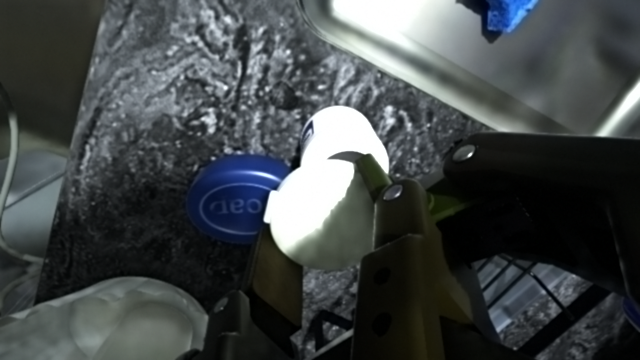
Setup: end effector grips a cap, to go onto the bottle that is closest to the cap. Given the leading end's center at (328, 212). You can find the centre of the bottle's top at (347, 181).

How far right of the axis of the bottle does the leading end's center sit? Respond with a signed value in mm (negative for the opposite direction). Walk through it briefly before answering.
Leading end at (328, 212), bottle at (347, 181)
Gap along the axis ≈ 46.9 mm
Pushed straight on, it lands at (322, 165)
Its miss has a component of 21.7 px left
Scale that way ≈ 1.99 px/mm
Offset = 21.7 / 1.99 = 10.9 mm
=> -10.9

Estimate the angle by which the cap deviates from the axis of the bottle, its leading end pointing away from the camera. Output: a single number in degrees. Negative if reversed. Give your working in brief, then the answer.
Leading end at (328, 212)
10 mm back along its center line: (330, 226)
If it were straight, that would be at (330, 226)
The difference has a component of 0.1 px away from the camera
At about 2.41 px/mm, that's 0.1 / 2.41 = 0.0 mm
Its tail end leans asin(0.0 / 10) = 0° that way
=> 0

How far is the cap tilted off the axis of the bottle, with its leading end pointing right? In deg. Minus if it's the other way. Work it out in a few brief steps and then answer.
Leading end at (328, 212)
10 mm back along its center line: (330, 226)
If it were straight, that would be at (330, 226)
The difference has a component of 0.0 px left
At about 2.83 px/mm, that's 0.0 / 2.83 = 0.0 mm
Its tail end leans asin(0.0 / 10) = 0° that way
=> 0

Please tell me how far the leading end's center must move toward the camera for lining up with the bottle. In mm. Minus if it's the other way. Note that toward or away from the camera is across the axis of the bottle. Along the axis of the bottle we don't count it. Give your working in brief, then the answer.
Leading end at (328, 212), bottle at (347, 181)
Gap along the axis ≈ 46.9 mm
Pushed straight on, it lands at (322, 165)
Its miss has a component of 21.7 px toward the camera
Scale that way ≈ 1.81 px/mm
Offset = 21.7 / 1.81 = 12.0 mm
=> -12.0
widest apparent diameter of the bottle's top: 73 px
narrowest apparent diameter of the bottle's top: 65 px
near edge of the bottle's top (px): (340, 147)
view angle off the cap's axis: 31°
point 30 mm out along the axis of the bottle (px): (356, 211)
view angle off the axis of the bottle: 26°
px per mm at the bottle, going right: 2.0
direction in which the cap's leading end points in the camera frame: [-0.05, -0.42, 0.90]
